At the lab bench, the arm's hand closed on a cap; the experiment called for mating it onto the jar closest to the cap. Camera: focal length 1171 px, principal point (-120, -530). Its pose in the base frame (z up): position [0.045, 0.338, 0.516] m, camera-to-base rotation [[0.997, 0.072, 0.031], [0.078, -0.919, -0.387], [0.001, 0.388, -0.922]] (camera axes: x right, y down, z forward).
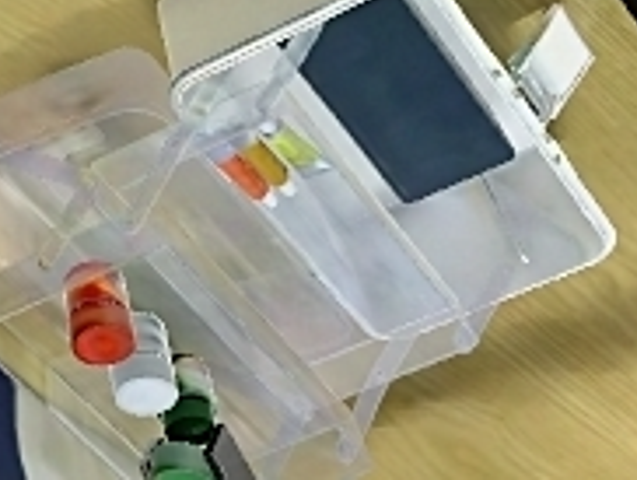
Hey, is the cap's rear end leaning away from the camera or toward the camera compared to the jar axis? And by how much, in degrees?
away, 4.8°
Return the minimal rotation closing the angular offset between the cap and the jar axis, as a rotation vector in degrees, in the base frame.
[-8, 9, 0]
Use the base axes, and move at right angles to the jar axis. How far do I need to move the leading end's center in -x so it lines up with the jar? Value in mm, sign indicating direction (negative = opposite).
-7.4
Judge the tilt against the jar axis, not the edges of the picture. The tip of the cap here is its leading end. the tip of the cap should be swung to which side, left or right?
left
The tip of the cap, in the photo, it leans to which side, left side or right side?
right
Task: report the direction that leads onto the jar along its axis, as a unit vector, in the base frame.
[0.00, 0.00, -1.00]
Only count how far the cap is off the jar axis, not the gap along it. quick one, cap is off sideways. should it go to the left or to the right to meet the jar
to the right
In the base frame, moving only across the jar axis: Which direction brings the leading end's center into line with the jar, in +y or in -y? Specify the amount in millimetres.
Hard to tell from this view: probably between 13.0 mm -y and 0.0 mm. I'd look again from closer, or from another side.
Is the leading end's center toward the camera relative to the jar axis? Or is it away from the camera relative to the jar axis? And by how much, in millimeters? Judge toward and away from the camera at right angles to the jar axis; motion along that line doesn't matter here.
Can't tell exactly from this view: probably between 8.0 mm toward and 5.0 mm away. I'd look again from closer, or from another side.
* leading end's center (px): (184, 457)
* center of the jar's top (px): (191, 432)
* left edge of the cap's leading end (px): (151, 453)
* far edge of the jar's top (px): (194, 447)
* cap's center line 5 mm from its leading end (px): (185, 468)
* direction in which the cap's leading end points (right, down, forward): [0.17, -0.49, 0.85]
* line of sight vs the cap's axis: 68.7°
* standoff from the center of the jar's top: 13.7 mm
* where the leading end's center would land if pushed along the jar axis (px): (178, 427)
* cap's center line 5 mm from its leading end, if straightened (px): (187, 468)
